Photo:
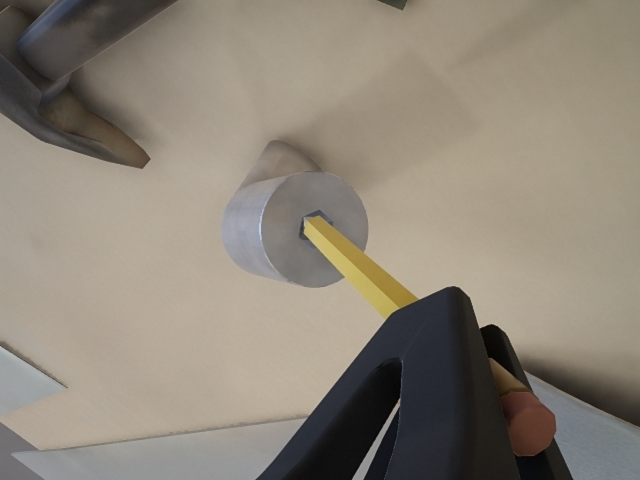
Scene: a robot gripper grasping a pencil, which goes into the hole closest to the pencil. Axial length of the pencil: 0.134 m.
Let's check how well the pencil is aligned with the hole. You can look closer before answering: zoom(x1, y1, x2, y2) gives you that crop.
zoom(240, 160, 350, 270)
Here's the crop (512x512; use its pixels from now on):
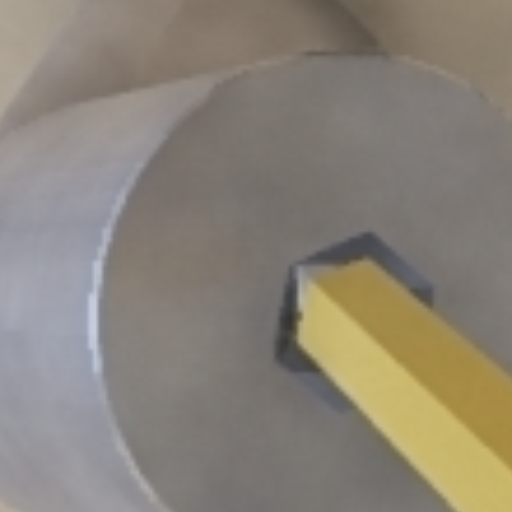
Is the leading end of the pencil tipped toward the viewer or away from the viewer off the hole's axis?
away
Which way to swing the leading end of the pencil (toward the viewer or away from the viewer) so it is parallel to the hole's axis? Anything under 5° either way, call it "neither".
toward
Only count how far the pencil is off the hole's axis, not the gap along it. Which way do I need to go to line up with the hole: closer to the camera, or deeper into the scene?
Deeper into the scene.
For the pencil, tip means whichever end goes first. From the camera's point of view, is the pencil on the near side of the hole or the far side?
The near side.
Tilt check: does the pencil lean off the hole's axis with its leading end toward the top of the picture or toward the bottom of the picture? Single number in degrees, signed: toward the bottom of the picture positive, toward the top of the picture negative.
-12
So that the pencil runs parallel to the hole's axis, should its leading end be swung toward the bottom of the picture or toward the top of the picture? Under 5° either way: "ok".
down
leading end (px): (302, 269)
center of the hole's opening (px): (355, 322)
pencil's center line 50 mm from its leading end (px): (496, 453)
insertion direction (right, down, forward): [-0.37, -0.02, 0.93]
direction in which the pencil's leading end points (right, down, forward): [-0.22, -0.22, 0.95]
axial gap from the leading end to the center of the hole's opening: 2.8 mm
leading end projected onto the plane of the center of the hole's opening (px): (288, 270)
